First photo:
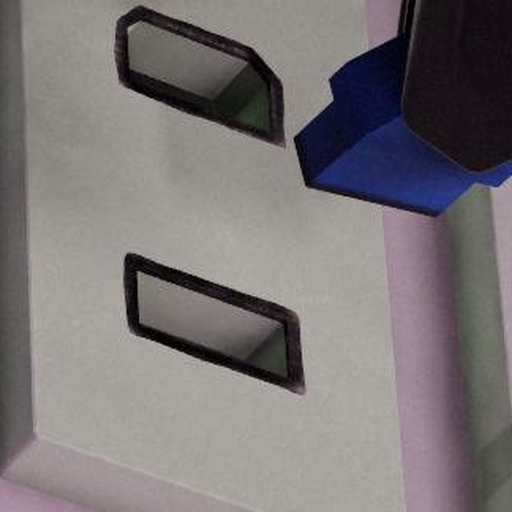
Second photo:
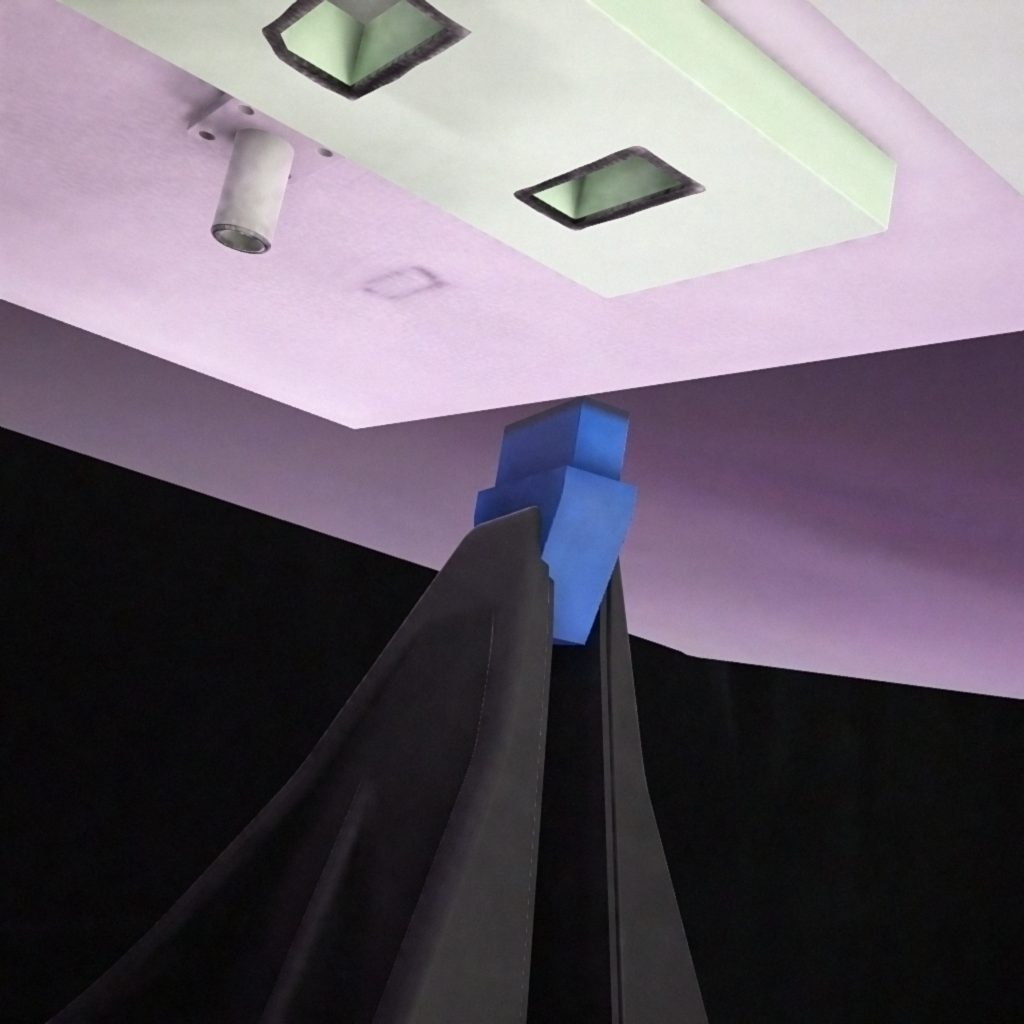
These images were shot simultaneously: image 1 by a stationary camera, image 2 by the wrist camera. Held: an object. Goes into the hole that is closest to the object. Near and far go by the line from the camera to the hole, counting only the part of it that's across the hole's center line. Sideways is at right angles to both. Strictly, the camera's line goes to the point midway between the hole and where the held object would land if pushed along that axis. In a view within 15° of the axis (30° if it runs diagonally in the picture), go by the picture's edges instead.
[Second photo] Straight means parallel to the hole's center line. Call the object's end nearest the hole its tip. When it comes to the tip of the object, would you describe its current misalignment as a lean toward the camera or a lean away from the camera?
Away
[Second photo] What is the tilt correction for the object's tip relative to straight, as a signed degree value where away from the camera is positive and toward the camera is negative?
-2°
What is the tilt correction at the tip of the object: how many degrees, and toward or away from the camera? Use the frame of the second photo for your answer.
2° toward the camera
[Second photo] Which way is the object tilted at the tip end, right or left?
Left
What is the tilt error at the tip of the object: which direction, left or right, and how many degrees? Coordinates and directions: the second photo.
Left, 2°
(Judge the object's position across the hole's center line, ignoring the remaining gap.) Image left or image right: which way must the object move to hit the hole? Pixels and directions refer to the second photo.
Image left
